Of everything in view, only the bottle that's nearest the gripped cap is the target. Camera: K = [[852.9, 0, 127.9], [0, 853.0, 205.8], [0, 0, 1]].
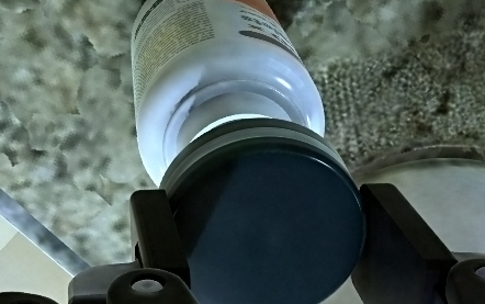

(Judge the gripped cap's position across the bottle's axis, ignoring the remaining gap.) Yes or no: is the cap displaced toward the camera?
Yes

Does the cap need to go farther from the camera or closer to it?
Farther from the camera, by 10 mm.
